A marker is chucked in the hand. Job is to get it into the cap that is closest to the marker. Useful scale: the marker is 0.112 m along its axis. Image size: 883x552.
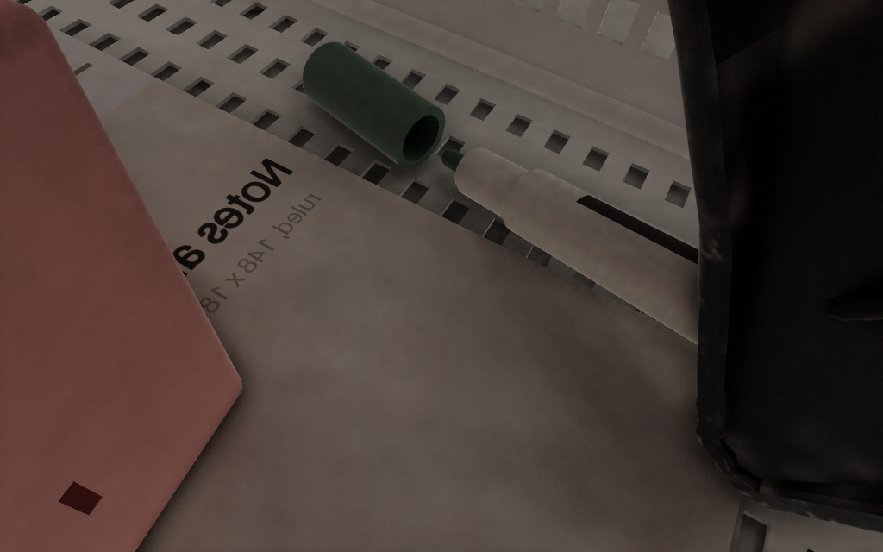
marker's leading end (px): [445, 155]
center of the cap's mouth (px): [421, 138]
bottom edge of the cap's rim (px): [406, 160]
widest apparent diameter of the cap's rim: 52 px
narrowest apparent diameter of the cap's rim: 27 px
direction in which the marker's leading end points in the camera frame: [-0.63, -0.48, 0.61]
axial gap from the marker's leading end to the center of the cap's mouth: 3.2 mm
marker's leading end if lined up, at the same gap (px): [432, 146]
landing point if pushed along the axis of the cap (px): [434, 148]

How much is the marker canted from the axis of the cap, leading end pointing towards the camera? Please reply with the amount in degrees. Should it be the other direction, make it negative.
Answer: -15

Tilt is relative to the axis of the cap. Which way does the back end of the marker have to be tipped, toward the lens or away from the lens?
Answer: Away from the lens

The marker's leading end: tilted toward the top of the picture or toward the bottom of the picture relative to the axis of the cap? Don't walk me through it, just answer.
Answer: down

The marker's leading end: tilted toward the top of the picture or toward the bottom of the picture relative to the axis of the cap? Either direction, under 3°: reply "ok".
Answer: down

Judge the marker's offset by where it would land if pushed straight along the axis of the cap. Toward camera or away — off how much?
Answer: 6.5 mm away from the camera.

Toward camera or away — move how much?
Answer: 6.5 mm toward the camera.
